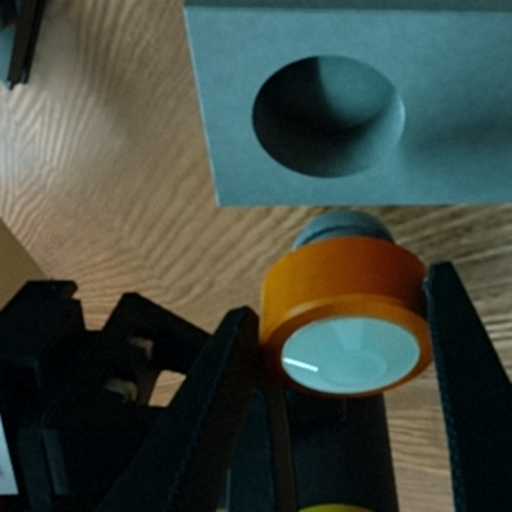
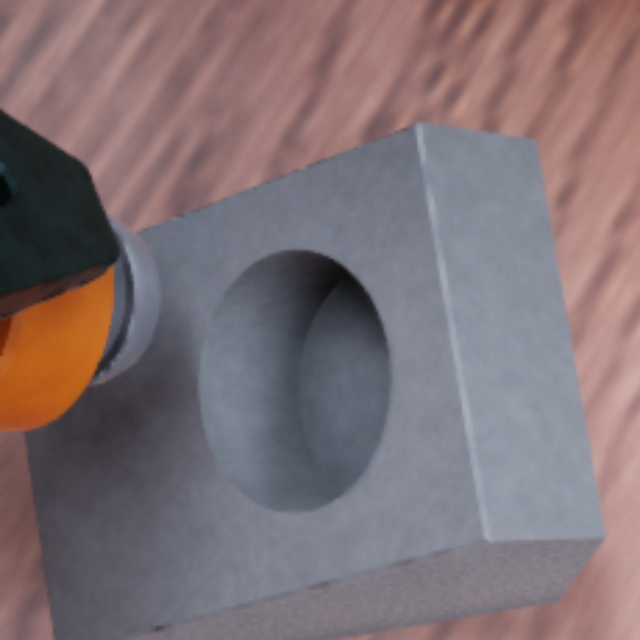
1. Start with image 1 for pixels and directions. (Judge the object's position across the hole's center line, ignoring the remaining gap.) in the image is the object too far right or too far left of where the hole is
too far right
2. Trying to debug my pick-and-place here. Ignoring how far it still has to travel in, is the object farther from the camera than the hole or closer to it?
Farther
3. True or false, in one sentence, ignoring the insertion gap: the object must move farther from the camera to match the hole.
False, it must not move farther from the camera.
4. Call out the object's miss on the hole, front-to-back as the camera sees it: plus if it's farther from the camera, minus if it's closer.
+10.2 mm
